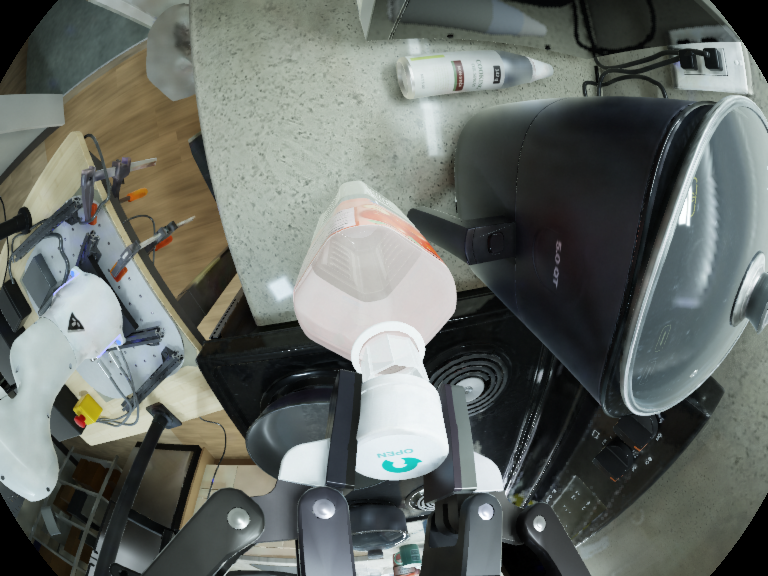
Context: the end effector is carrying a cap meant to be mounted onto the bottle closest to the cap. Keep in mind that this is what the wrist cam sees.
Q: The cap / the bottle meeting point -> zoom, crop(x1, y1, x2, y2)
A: crop(340, 290, 530, 480)
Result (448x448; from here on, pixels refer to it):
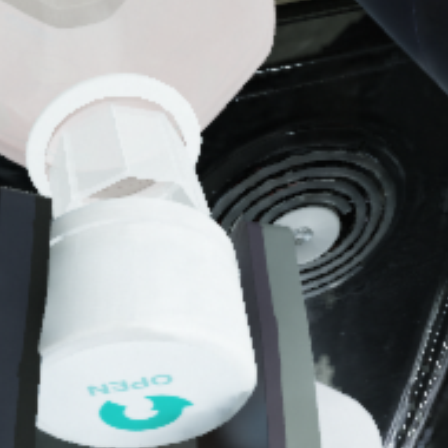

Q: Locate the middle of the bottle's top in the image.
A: [134, 227]

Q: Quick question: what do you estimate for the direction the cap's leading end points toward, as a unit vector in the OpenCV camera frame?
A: [-0.05, -0.45, 0.89]

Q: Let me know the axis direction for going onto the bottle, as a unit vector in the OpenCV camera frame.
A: [-0.12, -0.43, 0.89]

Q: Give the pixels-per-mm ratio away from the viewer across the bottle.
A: 4.3

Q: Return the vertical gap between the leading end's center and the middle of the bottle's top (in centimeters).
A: 1.34 cm

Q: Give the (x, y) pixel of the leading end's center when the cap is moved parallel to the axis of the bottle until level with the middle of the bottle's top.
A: [115, 211]

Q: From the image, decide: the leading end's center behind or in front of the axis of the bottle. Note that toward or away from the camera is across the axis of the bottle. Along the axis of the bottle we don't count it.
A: In front

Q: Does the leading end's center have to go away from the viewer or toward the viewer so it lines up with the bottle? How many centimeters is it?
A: Away, 0.46 cm

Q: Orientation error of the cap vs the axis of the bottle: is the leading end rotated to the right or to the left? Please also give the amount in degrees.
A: Right, 4 degrees

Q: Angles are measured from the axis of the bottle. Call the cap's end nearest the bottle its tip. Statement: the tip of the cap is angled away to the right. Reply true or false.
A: true
